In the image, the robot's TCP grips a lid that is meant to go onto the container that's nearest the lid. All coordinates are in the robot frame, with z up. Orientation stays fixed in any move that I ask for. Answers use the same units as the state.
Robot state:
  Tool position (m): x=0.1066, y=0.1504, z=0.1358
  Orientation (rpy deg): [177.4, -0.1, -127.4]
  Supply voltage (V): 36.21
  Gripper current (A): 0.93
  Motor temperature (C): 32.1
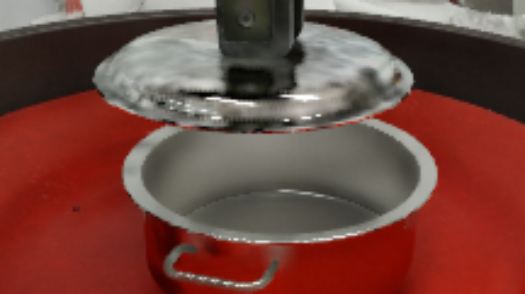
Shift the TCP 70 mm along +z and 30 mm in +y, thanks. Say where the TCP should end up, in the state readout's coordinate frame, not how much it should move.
x=0.1066, y=0.1804, z=0.2058

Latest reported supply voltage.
36.21 V
